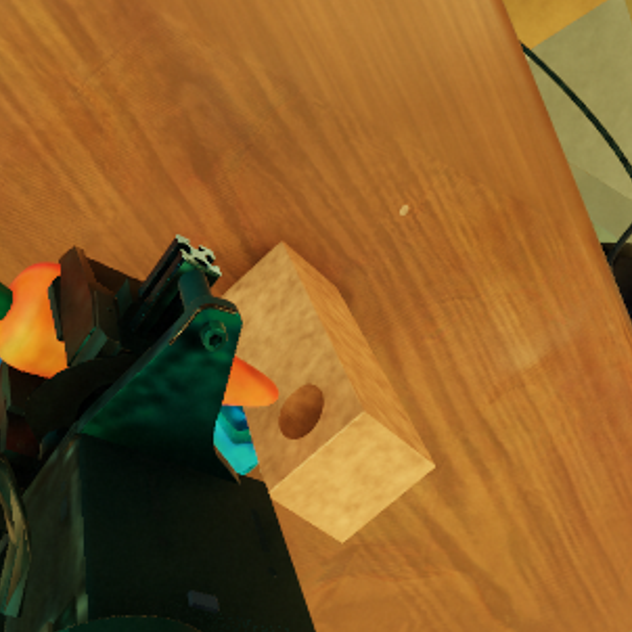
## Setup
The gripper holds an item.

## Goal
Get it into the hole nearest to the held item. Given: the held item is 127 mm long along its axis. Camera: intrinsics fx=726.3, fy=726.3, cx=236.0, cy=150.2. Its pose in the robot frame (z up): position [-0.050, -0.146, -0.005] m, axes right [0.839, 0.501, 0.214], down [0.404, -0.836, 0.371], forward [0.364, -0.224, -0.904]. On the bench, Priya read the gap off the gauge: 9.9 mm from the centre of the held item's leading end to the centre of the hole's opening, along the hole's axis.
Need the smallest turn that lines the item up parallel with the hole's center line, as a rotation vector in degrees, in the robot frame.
[-2, -8, -10]

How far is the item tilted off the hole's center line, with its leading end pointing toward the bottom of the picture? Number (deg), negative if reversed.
-12

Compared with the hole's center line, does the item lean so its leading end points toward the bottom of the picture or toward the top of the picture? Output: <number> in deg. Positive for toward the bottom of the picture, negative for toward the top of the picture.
-12

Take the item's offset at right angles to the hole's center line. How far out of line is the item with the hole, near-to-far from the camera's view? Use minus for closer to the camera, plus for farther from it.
+2.4 mm

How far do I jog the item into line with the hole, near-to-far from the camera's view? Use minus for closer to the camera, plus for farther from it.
-2.4 mm

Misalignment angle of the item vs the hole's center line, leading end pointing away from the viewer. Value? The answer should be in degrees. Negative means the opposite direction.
+3

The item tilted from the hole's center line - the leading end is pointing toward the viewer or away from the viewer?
away

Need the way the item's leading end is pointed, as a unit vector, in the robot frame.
[0.99, -0.09, -0.14]

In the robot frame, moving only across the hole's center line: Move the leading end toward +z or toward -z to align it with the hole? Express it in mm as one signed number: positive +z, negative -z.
+1.9

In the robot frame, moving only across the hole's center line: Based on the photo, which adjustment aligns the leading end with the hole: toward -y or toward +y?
+y

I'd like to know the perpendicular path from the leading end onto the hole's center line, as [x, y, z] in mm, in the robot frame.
[0.4, 1.5, 1.9]
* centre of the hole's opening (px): (301,411)
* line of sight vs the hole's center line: 50°
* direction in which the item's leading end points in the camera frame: [0.75, 0.42, 0.50]
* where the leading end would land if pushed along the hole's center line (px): (295,410)
